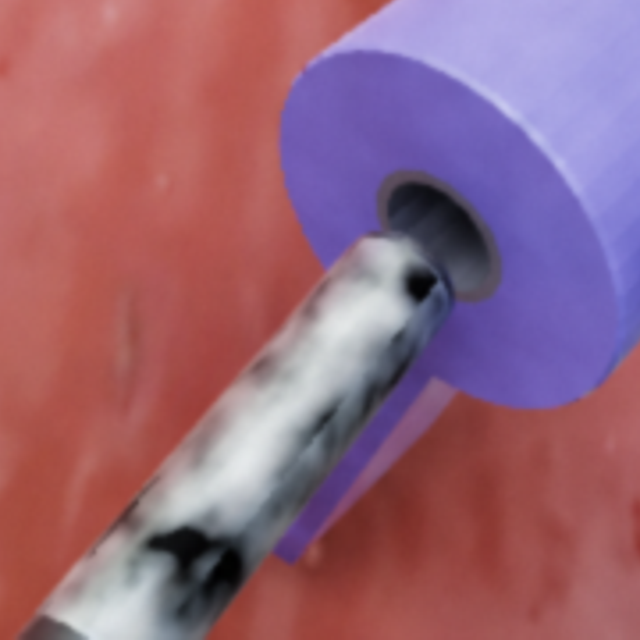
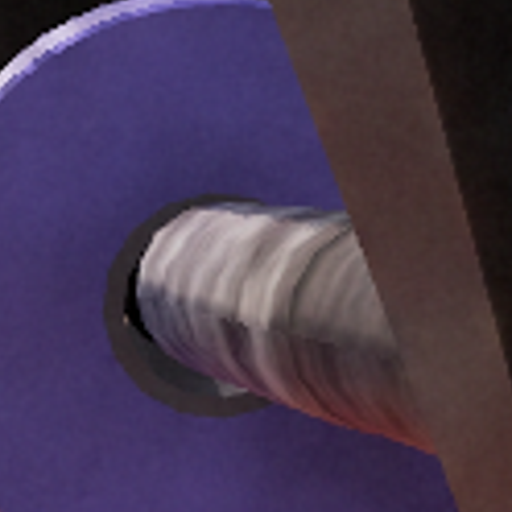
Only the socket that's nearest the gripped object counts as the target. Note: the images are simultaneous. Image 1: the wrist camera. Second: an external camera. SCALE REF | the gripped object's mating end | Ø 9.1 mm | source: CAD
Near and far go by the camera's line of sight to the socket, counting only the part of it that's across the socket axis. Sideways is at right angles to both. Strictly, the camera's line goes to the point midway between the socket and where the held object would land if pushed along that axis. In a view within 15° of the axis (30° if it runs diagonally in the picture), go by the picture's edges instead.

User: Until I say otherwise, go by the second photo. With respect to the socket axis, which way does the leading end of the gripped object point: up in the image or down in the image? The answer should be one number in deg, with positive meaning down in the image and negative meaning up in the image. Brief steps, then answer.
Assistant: Leading end at (217, 287)
30 mm back along its center line: (337, 313)
If it were straight, that would be at (262, 361)
The difference has a component of 48.5 px up in the image
At about 22.24 px/mm, that's 48.5 / 22.24 = 2.2 mm
Its tail end leans asin(2.2 / 30) = 4° that way, so its leading end points down in the image
Final answer: 4
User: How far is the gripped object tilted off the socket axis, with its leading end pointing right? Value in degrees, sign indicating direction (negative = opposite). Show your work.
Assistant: Leading end at (217, 287)
30 mm back along its center line: (337, 313)
If it were straight, that would be at (262, 361)
The difference has a component of 74.4 px right
At about 22.68 px/mm, that's 74.4 / 22.68 = 3.3 mm
Its tail end leans asin(3.3 / 30) = 6° that way, so its leading end points left
Final answer: -6
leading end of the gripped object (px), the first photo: (410, 269)
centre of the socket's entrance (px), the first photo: (437, 237)
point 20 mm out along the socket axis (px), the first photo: (265, 391)
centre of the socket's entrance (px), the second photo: (217, 306)
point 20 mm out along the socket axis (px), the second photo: (244, 353)
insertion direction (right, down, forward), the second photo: [0.09, -0.12, 0.99]
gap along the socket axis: 5.0 mm
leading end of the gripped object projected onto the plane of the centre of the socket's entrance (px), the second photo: (211, 277)
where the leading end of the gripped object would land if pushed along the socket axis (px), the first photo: (449, 233)
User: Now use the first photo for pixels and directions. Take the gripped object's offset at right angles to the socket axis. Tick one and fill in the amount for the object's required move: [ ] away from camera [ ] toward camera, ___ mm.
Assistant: Away from camera, 1.6 mm
